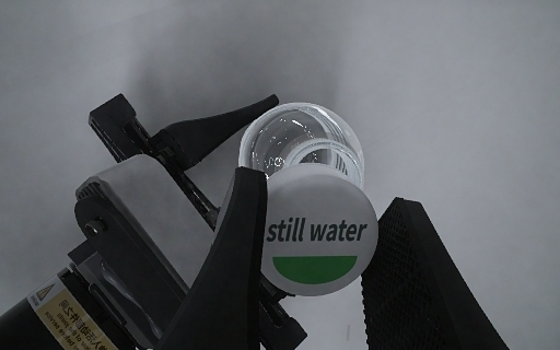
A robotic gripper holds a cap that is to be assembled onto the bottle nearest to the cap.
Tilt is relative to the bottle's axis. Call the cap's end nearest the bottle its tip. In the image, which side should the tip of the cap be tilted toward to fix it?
Right
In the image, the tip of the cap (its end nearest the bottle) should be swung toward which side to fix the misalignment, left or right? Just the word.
right
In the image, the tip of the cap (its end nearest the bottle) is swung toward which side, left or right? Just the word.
left
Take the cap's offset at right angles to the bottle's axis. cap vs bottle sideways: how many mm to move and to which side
10.7 mm, right
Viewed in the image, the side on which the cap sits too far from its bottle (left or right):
Left
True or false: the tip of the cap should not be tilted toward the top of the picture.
True
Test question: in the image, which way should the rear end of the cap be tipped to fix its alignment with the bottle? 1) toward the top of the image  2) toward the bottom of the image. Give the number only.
1
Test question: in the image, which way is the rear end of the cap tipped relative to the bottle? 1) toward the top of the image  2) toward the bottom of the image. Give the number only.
2
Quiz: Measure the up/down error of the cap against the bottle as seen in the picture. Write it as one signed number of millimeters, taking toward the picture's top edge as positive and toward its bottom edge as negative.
-6.5 mm
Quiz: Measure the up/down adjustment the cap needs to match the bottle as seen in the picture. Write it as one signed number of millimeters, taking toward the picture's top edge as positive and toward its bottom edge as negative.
+6.5 mm
